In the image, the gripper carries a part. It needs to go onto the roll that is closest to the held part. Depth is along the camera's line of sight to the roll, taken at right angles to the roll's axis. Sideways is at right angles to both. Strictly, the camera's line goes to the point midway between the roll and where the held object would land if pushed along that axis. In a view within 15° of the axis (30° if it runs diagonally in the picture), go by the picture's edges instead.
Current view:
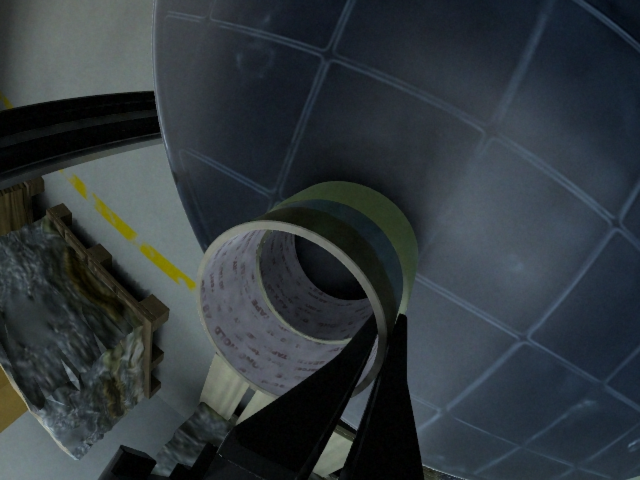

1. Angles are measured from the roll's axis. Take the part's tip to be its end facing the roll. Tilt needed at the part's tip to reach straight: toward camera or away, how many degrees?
Toward, 6°
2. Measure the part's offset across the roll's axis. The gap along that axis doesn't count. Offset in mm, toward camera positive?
8 mm
